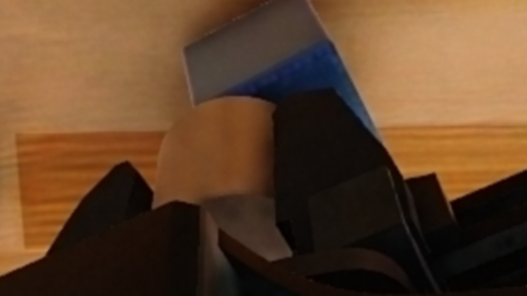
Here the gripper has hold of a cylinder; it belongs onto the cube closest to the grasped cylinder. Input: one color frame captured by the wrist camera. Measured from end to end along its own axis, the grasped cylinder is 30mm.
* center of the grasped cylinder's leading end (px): (237, 162)
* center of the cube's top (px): (297, 140)
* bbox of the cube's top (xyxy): [190, 41, 394, 228]
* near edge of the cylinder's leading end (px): (216, 96)
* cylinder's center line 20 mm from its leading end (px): (238, 228)
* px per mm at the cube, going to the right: 5.3
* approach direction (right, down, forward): [-0.20, -0.50, 0.84]
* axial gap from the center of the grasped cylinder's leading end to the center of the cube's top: 2.4 mm
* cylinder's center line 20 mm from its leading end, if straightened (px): (253, 227)
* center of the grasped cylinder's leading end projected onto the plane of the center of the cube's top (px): (235, 155)
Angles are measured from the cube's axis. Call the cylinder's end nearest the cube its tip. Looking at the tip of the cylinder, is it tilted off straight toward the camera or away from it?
Away
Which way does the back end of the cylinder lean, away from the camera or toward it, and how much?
Toward the camera, 2 degrees.
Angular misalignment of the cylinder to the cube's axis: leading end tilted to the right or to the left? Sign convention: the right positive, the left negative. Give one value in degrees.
7
